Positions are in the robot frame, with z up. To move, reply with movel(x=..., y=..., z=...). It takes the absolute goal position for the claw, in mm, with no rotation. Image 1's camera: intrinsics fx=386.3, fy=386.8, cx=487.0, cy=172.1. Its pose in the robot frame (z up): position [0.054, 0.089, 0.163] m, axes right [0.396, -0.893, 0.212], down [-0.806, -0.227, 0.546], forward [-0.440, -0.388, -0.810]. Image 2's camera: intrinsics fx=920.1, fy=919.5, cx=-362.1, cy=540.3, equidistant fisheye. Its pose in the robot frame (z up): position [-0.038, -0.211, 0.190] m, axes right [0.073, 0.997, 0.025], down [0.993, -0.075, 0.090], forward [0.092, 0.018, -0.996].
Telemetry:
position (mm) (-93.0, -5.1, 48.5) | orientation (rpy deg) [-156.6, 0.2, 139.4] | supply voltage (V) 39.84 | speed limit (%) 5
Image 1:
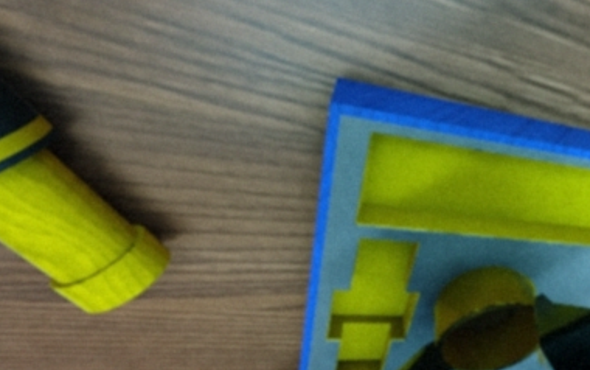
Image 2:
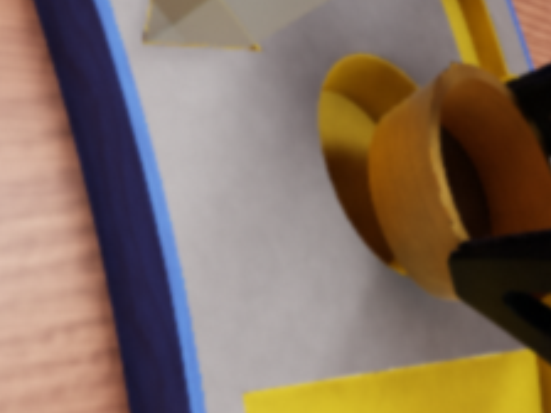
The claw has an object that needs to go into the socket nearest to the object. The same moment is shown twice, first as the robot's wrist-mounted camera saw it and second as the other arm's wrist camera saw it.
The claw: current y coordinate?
-5.1 mm

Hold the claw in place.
movel(x=-93.0, y=-5.1, z=48.5)
